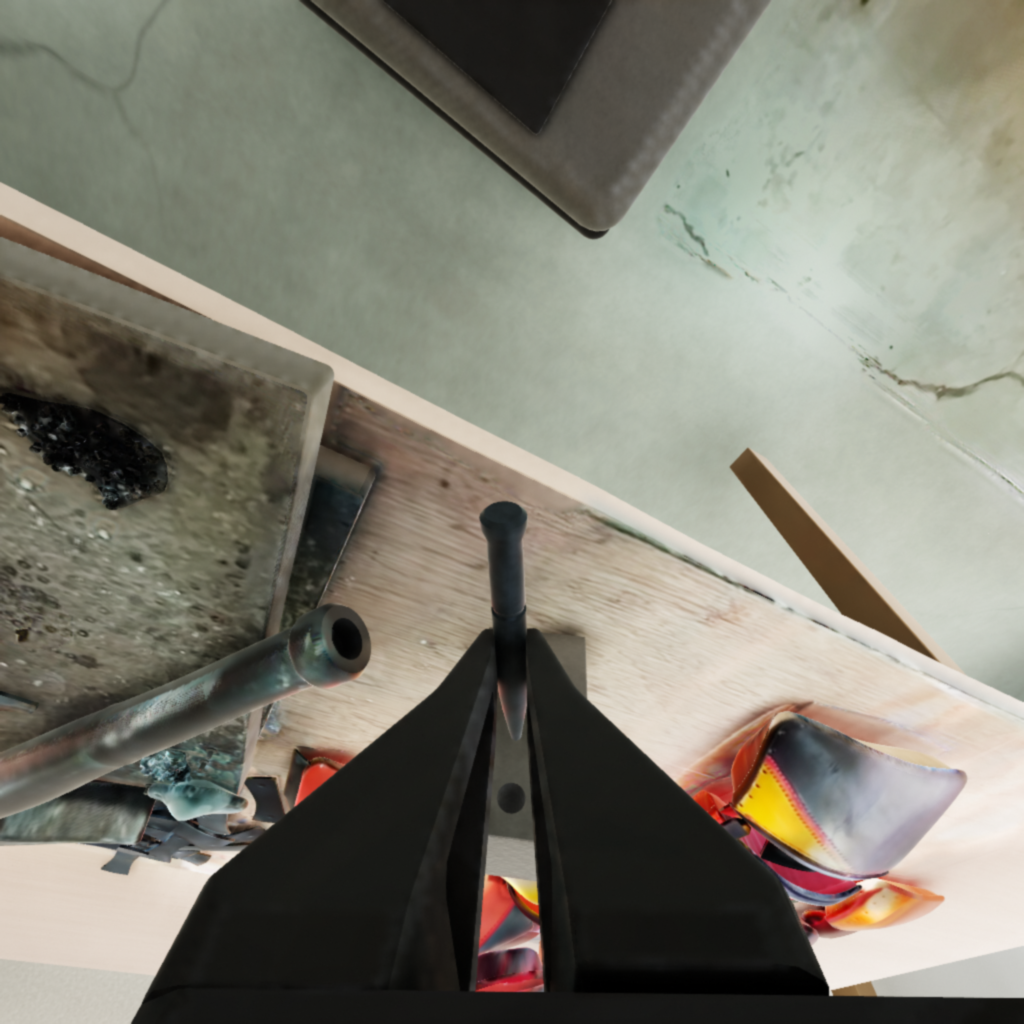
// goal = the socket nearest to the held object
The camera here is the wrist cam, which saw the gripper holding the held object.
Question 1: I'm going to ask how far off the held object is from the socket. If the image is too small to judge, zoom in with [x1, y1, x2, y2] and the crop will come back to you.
[420, 670, 600, 850]
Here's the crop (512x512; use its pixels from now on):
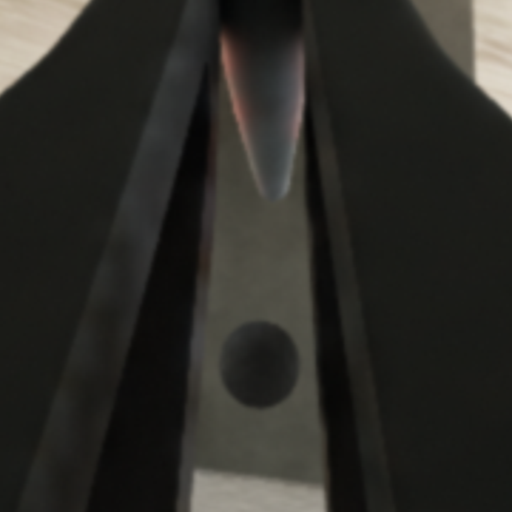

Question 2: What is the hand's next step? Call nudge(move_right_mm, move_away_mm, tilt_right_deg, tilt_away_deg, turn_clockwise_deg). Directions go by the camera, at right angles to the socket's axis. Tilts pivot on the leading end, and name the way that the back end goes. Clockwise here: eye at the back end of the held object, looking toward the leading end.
nudge(-0.1, -4.0, 4, 0, 0)
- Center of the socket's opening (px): (259, 363)
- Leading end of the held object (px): (273, 186)
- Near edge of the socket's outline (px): (256, 408)
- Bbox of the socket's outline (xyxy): [219, 320, 300, 408]
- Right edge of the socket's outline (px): (300, 367)
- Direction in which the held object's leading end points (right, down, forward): [0.03, 0.82, 0.58]
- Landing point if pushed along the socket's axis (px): (262, 326)
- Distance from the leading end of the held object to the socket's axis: 4.0 mm
